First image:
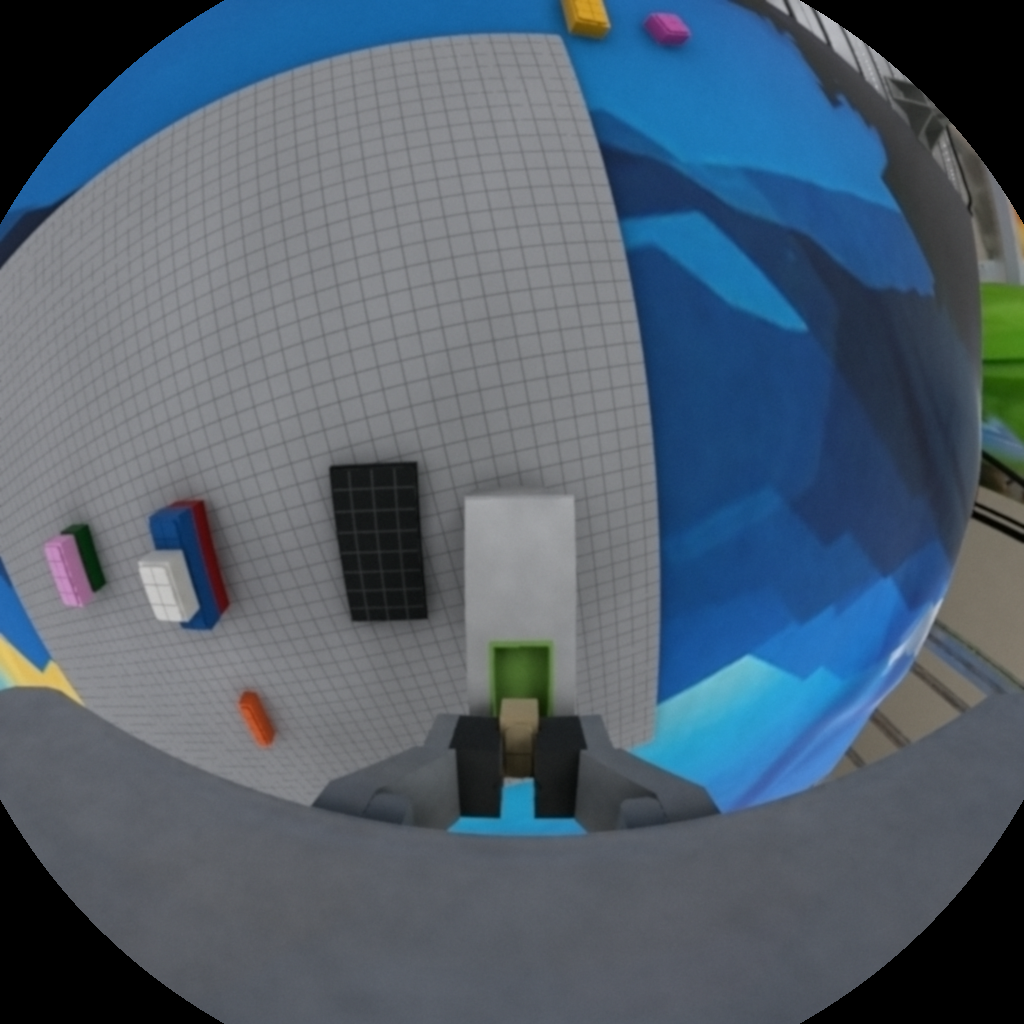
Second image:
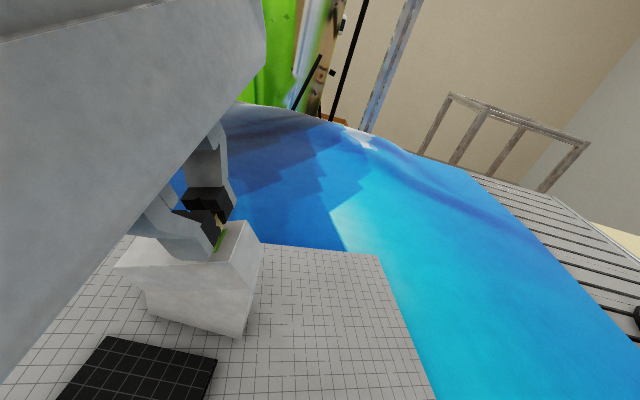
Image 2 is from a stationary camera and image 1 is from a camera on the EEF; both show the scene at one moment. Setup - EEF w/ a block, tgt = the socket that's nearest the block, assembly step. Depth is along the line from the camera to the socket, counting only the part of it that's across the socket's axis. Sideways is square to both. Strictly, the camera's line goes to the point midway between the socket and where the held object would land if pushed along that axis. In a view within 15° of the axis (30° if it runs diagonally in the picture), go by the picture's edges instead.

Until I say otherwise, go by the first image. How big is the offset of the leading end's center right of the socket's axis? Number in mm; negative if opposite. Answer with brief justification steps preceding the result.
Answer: Leading end at [519, 728], socket at [521, 688]
Gap along the axis ≈ 7.4 mm
Pushed straight in, it lands at [519, 717]
Its miss has a component of 2.1 px left
Scale that way ≈ 4.09 px/mm
Offset = 2.1 / 4.09 = 0.5 mm
Final answer: -0.5
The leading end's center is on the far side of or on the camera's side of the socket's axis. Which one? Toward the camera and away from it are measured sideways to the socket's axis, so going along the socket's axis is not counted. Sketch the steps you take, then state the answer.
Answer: The first image: leading end at [519, 728], socket at [521, 688]
The second image: leading end at [206, 232], socket at [201, 241]
Let g be the gap along the axis, d the offset away from the first image's camera, and s the offset to the right in the first image
s ≈ -0.5 mm
In the first image it looks 9.6 mm out along the axis: 0.3 g + 0.95 d + 0.01 s = 9.6
In the second image it looks 2.1 mm out along the axis: 0.8 g - 0.46 d + 0.39 s = 2.1
Solving: g = 7.3 mm, d = 7.8 mm
Final answer: Far side
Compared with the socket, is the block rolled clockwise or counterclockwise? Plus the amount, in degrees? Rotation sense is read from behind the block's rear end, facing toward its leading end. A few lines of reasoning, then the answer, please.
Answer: Across its leading end, its midline runs from [502, 728] to [536, 729]
Matched to the socket, that would run from [502, 728] to [536, 728]
So it's rolled about 1° clockwise
Final answer: Clockwise, 1 deg
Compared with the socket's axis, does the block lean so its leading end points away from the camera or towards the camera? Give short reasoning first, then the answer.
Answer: If it were straight, the block would be seen about 23° from end-on
It's seen about 28° from end-on
Its rear end leans 28 - 23 = 5° away from the camera, so its leading end points towards the camera
Final answer: Towards
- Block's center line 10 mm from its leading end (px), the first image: [518, 750]
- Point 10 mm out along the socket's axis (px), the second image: [191, 229]
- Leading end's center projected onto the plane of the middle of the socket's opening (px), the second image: [214, 241]
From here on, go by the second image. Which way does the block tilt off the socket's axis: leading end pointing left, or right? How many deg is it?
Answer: Left, 2 deg
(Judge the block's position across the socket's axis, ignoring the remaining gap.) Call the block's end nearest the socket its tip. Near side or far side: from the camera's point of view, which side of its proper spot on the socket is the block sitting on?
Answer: Near side
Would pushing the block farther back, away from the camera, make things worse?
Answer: No
